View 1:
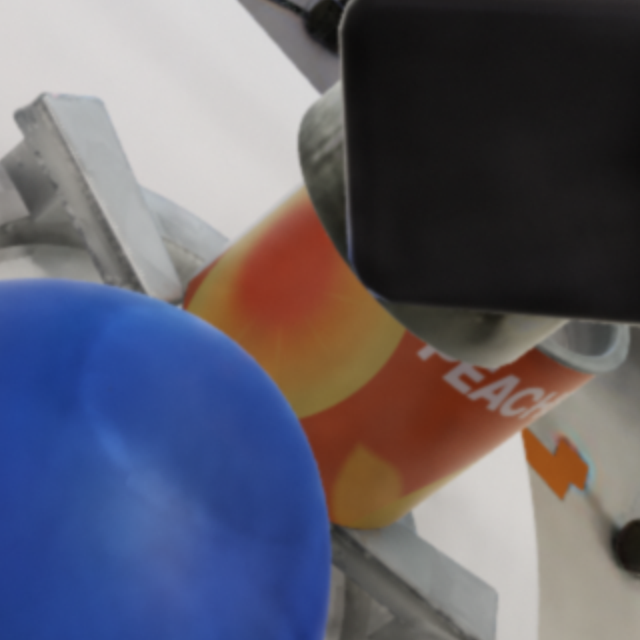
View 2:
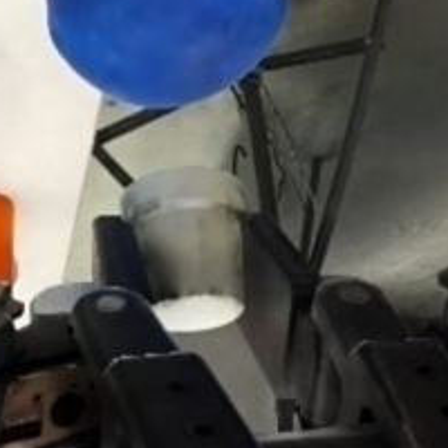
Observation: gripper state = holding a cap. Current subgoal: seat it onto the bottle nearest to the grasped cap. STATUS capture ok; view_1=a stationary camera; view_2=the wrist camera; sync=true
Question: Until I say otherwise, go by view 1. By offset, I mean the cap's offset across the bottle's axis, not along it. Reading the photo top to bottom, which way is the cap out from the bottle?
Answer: Toward the top
